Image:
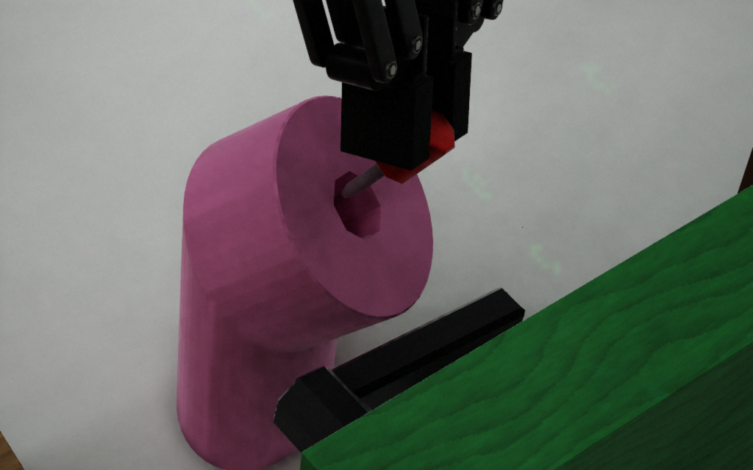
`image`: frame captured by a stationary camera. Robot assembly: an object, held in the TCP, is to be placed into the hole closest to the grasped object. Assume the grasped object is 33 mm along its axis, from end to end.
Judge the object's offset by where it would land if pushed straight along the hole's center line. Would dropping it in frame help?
Yes
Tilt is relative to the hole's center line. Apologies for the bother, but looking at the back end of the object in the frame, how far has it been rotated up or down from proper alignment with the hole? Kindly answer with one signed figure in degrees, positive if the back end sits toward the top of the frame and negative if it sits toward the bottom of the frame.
+10°
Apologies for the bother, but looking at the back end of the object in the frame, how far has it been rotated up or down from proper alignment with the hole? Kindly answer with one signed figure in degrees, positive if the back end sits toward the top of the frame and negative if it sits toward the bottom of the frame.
+10°
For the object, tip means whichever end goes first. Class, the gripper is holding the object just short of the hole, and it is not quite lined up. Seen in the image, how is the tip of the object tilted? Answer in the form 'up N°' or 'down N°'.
down 10°
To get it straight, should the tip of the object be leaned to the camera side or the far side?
Lean it 2° to the camera side.
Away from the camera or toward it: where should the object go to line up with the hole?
Away from it
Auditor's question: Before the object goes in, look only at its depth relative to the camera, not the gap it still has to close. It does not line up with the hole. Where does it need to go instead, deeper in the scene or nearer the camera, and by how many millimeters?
Deeper in the scene, 7.9 mm
